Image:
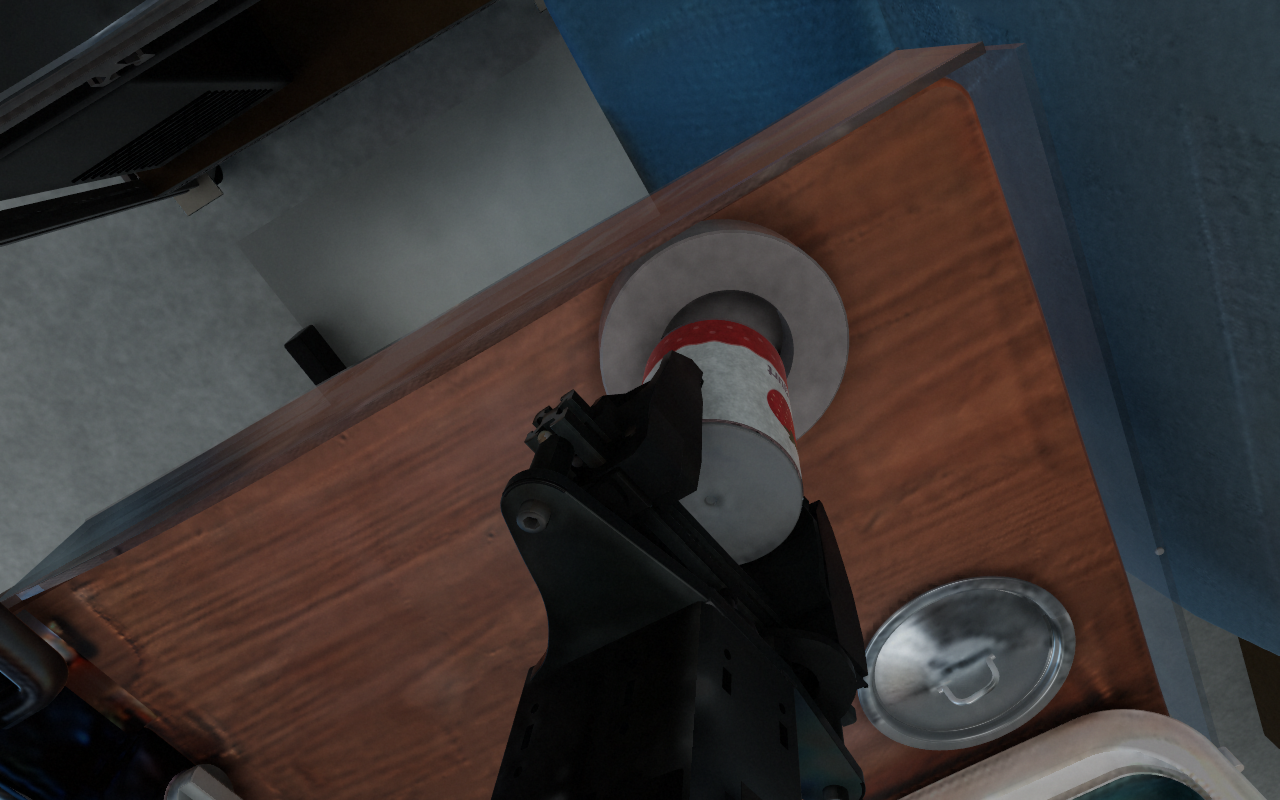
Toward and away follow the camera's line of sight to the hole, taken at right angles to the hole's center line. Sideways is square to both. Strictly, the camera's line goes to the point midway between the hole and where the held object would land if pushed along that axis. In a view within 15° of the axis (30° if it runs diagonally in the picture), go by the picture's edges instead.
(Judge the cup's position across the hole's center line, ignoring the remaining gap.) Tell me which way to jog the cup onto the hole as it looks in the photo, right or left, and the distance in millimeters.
Right, 6.7 millimeters

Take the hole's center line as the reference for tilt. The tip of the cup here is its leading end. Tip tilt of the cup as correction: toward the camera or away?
As correction, the tip should be tilted 2° away from the camera.

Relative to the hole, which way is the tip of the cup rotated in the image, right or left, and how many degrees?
Right, 12 degrees

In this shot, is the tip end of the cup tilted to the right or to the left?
It's tilted to the right.

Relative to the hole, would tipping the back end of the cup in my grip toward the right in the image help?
Yes
